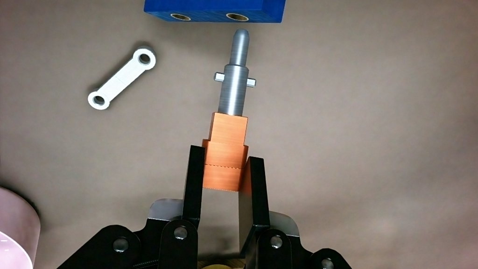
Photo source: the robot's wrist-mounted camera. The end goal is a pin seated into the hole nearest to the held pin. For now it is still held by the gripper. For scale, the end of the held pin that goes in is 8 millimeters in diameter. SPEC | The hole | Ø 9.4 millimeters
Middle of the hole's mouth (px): (237, 17)
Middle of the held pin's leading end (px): (242, 30)
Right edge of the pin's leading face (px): (249, 31)
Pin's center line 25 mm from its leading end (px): (234, 82)
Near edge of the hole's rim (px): (237, 14)
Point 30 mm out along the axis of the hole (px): (225, 80)
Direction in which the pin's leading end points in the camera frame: [0.15, -0.99, -0.02]
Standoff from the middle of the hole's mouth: 5.3 mm
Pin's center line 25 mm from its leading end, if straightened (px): (233, 82)
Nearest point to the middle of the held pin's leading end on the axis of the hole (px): (235, 28)
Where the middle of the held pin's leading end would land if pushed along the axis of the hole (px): (244, 19)
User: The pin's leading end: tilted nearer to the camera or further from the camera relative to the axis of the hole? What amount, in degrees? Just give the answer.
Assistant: 4° further
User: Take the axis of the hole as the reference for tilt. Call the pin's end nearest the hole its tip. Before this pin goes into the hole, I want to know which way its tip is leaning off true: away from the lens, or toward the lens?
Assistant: Away from the lens
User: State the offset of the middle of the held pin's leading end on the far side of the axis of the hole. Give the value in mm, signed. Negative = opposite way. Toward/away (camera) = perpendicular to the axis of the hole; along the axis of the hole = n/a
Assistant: 1.2
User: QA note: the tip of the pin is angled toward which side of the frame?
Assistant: Left
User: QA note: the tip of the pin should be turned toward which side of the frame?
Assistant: Right
